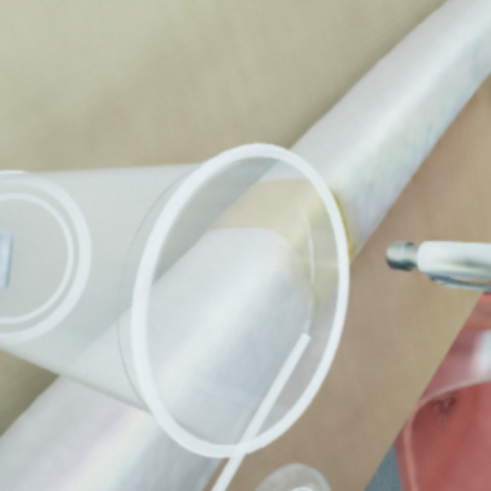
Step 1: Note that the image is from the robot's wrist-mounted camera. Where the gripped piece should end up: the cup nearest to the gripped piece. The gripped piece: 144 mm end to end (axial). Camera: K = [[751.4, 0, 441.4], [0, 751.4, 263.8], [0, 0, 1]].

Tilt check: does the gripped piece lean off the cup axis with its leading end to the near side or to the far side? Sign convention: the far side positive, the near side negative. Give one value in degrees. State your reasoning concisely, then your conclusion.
If it were straight, the gripped piece would be seen about 60° from end-on
It's seen about 52° from end-on
Its tail end leans 60 - 52 = 8° to the near side, so its leading end points to the far side
Answer: 8

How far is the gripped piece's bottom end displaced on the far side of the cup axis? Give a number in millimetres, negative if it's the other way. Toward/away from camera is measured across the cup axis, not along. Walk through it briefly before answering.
Leading end at (393, 255), cup at (264, 301)
Gap along the axis ≈ 37.0 mm
Pushed straight in, it lands at (290, 242)
Its miss has a component of 16.7 px to the far side
Scale that way ≈ 2.07 px/mm
Offset = 16.7 / 2.07 = 8.1 mm
Answer: 8.1

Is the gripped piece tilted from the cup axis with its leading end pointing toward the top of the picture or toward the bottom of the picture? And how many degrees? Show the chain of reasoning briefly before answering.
Leading end at (393, 255)
20 mm back along its center line: (450, 259)
If it were straight, that would be at (455, 263)
The difference has a component of 3.2 px toward the top of the picture
At about 3.63 px/mm, that's 3.2 / 3.63 = 0.9 mm
Its tail end leans asin(0.9 / 20) = 3° that way, so its leading end points toward the bottom of the picture
Answer: Down, 3°
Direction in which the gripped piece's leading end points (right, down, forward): [-0.82, -0.05, 0.57]
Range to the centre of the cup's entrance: 23.2 cm
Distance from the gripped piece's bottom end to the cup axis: 20.7 mm
